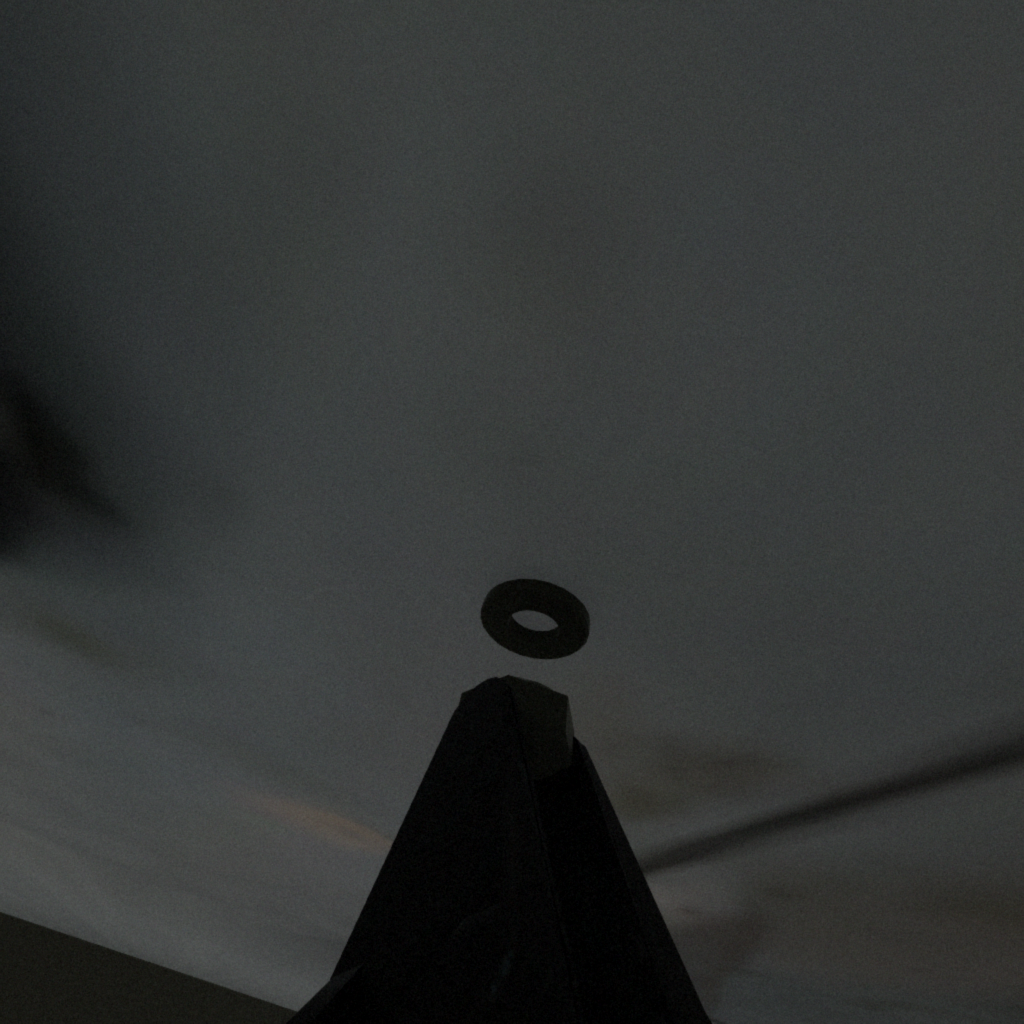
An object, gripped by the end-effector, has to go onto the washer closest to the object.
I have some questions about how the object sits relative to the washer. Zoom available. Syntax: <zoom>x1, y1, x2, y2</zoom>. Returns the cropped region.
<zoom>430, 530, 730, 830</zoom>
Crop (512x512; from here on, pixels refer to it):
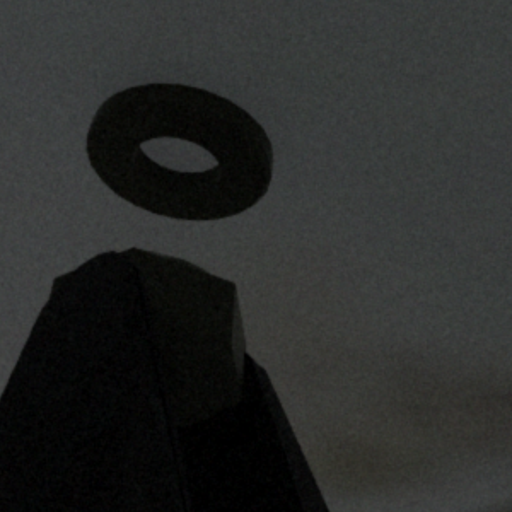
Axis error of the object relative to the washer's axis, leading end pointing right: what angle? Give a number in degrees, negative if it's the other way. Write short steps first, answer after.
Leading end at (152, 302)
10 mm back along its center line: (133, 430)
If it were straight, that would be at (124, 433)
The difference has a component of 8.2 px right
At about 14.38 px/mm, that's 8.2 / 14.38 = 0.6 mm
Its back end leans asin(0.6 / 10) = 3° that way, so its leading end points left
Final answer: -3
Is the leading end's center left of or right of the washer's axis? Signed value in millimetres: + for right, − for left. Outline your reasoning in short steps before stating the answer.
Leading end at (152, 302), washer at (176, 166)
Gap along the axis ≈ 14.3 mm
Pushed straight on, it lands at (183, 157)
Its miss has a component of 5.5 px right
Scale that way ≈ 10.92 px/mm
Offset = 5.5 / 10.92 = 0.5 mm
Final answer: +0.5
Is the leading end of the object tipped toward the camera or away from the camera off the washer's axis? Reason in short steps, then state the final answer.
Leading end at (152, 302)
10 mm back along its center line: (133, 430)
If it were straight, that would be at (124, 433)
The difference has a component of 4.2 px toward the camera
At about 5.7 px/mm, that's 4.2 / 5.7 = 0.7 mm
Its back end leans asin(0.7 / 10) = 4° that way, so its leading end points away from the camera
Final answer: Away
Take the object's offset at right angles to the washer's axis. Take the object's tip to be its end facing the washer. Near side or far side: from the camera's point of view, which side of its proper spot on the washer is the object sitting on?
Near side
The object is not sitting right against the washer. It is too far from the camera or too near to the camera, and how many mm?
Too near to the camera, by 1.6 mm.
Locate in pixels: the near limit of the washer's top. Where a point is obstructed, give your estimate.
(188, 106)
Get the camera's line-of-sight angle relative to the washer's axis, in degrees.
54°
